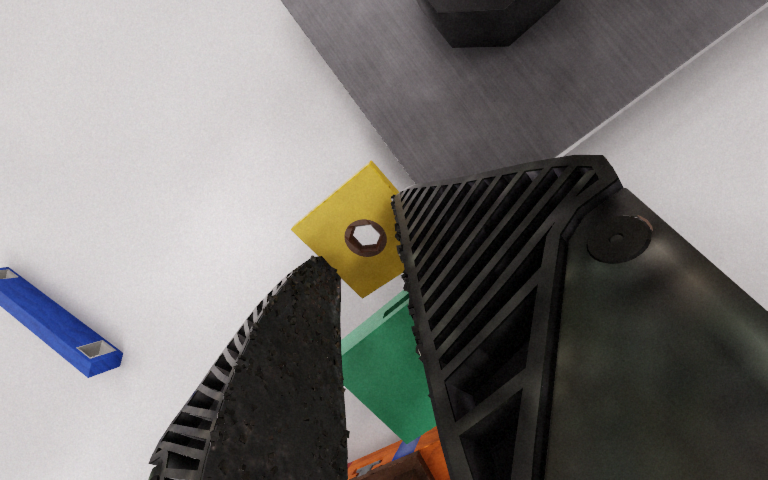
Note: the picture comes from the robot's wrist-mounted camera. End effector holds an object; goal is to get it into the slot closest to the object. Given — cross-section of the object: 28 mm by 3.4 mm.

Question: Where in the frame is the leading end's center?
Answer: (400, 271)

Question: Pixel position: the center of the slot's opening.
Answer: (418, 288)

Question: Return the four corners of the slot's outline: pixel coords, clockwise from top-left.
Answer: (384, 312), (455, 255), (456, 260), (382, 319)

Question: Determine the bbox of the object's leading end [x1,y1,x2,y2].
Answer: [362, 240, 442, 299]

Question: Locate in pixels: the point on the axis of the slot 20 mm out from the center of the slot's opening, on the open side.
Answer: (370, 239)

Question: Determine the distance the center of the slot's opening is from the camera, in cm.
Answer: 10.8 cm

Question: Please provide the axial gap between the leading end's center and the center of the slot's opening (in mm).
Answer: 8.8

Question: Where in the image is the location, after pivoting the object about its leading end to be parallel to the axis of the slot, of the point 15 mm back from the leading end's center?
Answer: (362, 232)

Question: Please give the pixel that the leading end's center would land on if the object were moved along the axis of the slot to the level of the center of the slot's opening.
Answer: (422, 293)

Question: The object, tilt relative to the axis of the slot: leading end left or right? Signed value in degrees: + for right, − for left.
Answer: -1

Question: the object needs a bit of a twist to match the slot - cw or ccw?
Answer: ccw

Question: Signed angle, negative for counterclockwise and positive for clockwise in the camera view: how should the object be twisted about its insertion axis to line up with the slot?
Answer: -6°

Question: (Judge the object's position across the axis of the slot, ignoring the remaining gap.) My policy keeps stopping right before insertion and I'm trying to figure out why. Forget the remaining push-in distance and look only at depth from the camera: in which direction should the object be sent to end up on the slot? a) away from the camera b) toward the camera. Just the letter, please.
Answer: a

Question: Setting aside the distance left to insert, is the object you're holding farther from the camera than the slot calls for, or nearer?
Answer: Nearer

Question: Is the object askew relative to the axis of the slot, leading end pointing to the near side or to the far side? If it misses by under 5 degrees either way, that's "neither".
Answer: far side

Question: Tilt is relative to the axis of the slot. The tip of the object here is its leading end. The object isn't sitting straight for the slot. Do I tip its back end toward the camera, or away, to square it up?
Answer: Away

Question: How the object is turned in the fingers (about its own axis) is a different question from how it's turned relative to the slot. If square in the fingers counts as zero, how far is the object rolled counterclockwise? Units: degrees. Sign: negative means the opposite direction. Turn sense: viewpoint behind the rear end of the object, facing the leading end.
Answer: -1
